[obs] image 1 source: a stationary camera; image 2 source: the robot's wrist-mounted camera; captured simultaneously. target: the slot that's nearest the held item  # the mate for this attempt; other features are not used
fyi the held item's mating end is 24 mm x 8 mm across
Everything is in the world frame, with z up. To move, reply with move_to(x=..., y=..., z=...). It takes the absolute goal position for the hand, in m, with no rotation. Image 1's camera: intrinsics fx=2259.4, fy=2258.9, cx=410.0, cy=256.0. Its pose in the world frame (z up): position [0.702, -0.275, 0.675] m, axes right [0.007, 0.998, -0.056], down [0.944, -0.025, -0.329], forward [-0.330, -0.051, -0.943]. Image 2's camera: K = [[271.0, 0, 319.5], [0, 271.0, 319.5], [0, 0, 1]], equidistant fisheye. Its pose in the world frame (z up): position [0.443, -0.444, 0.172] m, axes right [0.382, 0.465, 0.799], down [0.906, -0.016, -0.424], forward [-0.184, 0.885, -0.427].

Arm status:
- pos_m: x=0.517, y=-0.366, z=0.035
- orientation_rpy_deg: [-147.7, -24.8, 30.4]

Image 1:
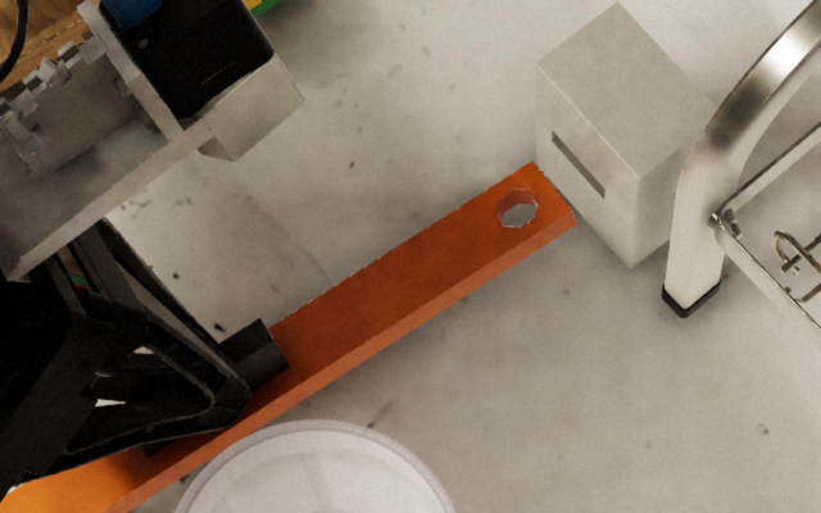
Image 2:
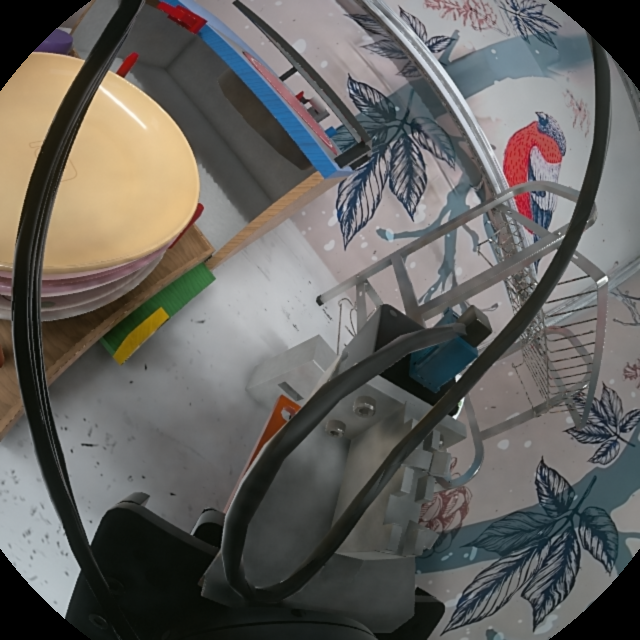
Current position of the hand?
x=0.517, y=-0.366, z=0.035
